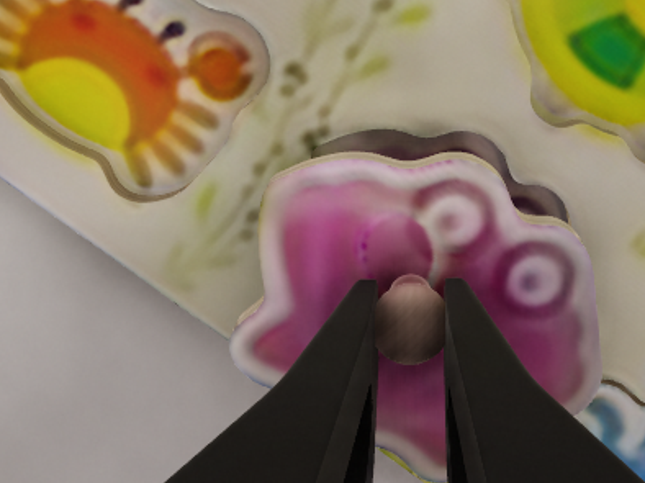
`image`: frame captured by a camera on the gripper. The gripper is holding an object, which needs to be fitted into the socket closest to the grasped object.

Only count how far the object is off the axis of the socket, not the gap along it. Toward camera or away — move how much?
5 mm away from the camera.
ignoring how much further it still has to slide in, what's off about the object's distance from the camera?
it's too close
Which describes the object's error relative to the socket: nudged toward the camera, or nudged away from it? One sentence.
It's nudged toward the camera.
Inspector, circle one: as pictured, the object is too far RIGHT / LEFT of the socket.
Left
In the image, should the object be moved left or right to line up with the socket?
Right
